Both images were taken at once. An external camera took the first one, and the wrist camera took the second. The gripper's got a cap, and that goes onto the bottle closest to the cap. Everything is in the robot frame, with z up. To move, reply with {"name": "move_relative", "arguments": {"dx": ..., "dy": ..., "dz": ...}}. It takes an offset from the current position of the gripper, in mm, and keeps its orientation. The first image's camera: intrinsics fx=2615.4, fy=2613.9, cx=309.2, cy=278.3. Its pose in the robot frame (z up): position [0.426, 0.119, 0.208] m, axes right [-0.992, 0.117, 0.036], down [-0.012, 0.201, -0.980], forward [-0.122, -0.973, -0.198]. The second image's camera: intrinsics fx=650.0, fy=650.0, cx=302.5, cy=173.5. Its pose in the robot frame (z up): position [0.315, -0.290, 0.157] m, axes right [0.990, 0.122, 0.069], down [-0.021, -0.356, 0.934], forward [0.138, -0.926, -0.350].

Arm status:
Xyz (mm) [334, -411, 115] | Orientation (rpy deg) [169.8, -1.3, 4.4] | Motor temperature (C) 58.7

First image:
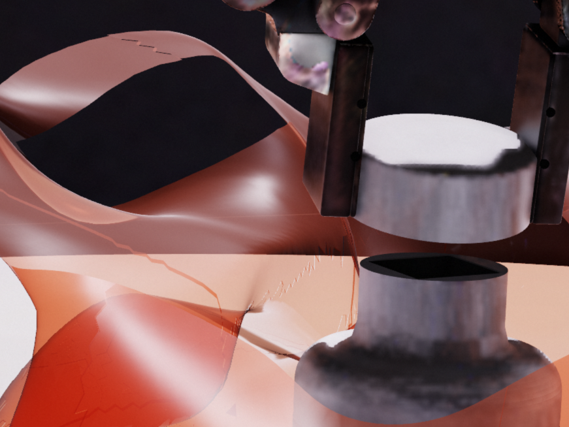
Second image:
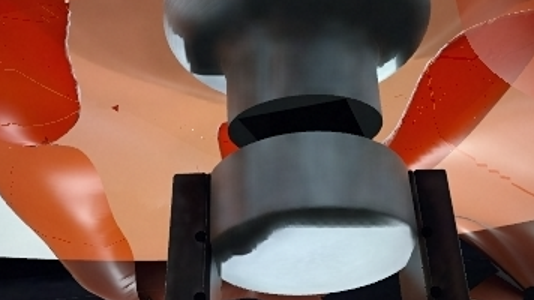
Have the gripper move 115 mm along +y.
{"name": "move_relative", "arguments": {"dx": 0, "dy": 115, "dz": 0}}
